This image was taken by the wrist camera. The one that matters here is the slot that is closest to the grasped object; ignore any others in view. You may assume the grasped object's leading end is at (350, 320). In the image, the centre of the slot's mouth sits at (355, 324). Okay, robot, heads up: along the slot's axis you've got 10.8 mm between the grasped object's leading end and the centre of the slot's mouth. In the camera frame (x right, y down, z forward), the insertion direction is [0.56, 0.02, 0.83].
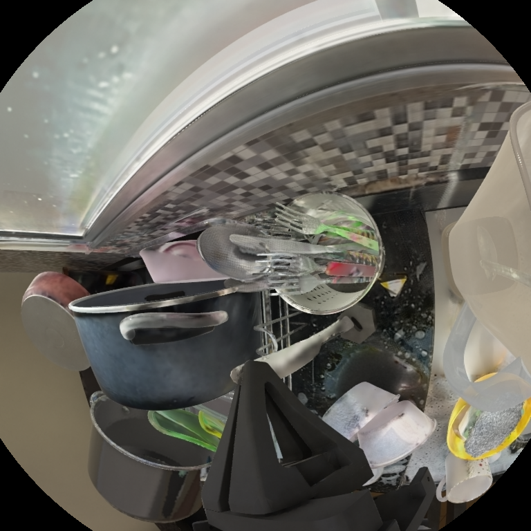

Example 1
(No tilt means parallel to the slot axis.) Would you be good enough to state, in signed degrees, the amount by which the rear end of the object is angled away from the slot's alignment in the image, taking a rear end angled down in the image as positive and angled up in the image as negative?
-2°
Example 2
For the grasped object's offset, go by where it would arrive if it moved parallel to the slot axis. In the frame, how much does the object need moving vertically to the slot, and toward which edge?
7.2 mm, toward the bottom edge
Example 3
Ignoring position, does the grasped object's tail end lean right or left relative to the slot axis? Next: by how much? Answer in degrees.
3° left
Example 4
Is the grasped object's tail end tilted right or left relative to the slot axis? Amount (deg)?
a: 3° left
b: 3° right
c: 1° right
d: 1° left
a
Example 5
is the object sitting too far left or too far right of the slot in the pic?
too far left
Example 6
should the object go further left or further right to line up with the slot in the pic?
further right
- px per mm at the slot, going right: 0.7
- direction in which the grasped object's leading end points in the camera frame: [0.60, 0.06, 0.80]
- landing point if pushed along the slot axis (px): (352, 318)
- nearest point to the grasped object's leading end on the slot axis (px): (354, 326)
